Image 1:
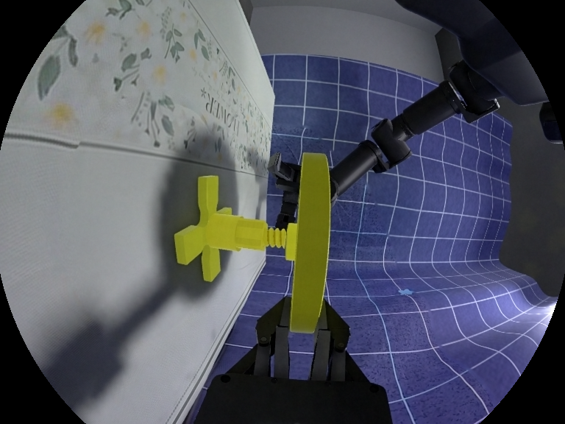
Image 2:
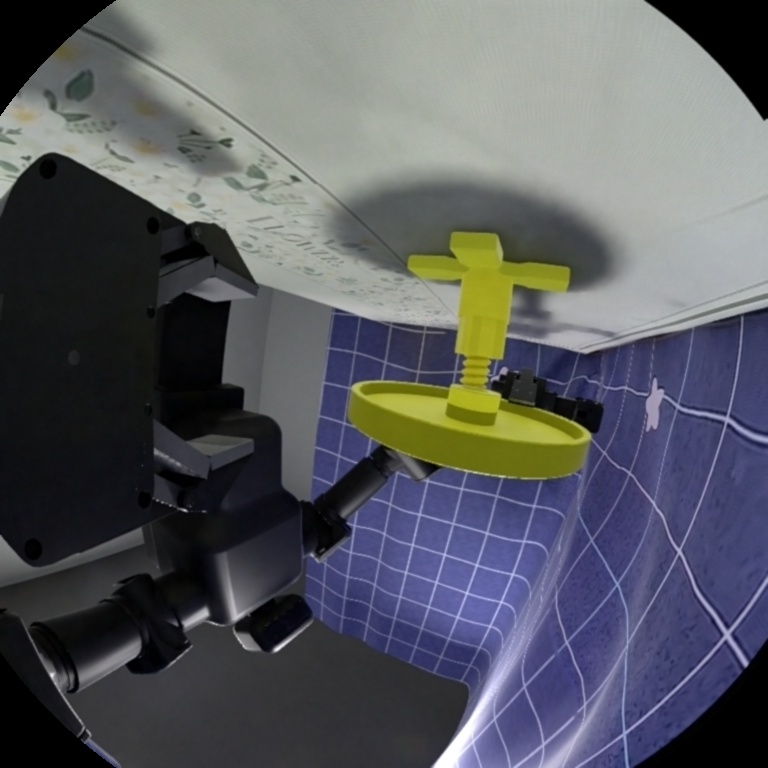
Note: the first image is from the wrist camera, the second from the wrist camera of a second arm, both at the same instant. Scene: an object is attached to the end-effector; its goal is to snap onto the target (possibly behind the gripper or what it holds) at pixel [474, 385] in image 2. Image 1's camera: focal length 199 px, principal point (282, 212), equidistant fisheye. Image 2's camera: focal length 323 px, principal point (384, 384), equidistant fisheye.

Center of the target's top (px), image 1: (285, 239)
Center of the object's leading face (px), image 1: (287, 241)
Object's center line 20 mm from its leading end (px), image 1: (305, 242)
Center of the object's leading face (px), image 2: (476, 389)
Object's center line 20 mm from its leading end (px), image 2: (471, 413)
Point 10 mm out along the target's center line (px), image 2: (472, 398)
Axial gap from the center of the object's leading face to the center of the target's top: 2.8 mm
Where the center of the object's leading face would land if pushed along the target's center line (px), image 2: (476, 386)
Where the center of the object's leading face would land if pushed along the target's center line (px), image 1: (284, 241)
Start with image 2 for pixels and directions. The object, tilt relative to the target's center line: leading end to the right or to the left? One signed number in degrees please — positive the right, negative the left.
+1.6
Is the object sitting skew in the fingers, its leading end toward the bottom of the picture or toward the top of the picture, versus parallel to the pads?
Up
